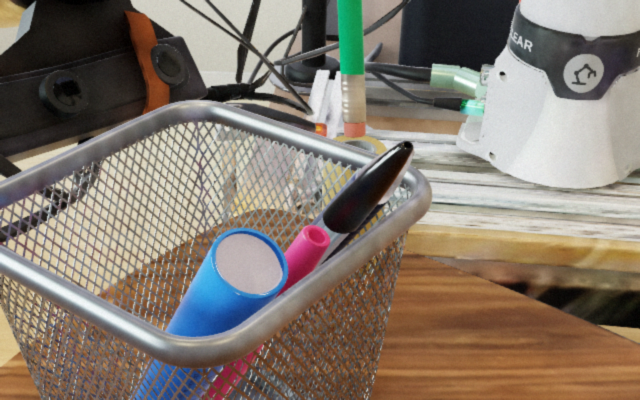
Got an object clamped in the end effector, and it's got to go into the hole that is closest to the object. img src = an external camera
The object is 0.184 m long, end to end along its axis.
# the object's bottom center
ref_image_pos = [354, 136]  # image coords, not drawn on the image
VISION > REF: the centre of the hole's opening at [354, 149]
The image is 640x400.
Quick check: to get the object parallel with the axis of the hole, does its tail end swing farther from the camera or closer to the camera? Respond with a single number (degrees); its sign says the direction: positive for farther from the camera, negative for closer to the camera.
-13
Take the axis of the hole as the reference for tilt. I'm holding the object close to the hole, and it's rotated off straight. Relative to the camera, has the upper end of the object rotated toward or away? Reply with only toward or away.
away
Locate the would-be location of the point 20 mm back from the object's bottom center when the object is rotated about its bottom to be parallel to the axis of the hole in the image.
[356, 90]
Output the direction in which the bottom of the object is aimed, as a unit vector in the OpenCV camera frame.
[0.04, 0.95, 0.32]
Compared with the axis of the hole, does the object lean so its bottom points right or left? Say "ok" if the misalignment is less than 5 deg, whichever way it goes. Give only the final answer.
ok
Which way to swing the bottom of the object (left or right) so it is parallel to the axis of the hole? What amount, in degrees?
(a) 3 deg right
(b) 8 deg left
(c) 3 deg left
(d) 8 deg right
c
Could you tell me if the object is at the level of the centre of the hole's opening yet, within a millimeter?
no
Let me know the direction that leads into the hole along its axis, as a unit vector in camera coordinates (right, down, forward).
[0.00, 0.84, 0.53]
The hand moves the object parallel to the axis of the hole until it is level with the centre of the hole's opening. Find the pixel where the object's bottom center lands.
[354, 149]
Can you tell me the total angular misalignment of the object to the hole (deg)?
14
